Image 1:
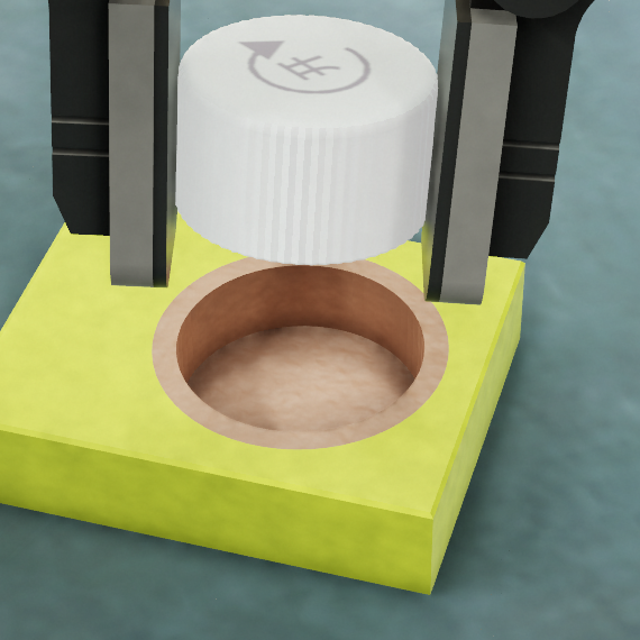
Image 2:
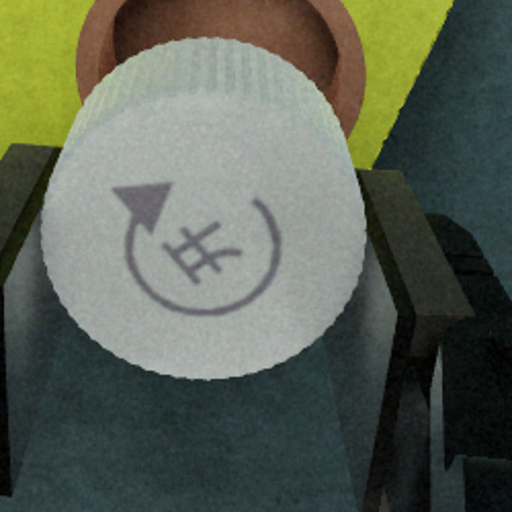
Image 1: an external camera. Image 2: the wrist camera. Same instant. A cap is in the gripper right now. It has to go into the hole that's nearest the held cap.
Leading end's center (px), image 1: [301, 201]
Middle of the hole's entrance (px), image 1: [300, 345]
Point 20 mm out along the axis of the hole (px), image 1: [298, 227]
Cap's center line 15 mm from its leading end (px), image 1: [307, 92]
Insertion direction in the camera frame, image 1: [0.01, 0.72, 0.70]
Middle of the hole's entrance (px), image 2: [219, 79]
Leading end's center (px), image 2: [206, 174]
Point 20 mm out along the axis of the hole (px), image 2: [205, 155]
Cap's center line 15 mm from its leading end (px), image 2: [203, 233]
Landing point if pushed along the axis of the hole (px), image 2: [223, 79]
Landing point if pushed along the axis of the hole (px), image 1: [304, 345]
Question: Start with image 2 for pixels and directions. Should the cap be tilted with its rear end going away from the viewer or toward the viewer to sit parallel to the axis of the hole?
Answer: Away
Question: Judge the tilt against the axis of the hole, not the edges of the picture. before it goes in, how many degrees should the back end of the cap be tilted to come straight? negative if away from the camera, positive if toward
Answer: -10°
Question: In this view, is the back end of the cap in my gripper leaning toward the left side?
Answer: No
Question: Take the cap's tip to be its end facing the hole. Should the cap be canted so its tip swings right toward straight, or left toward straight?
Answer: Right
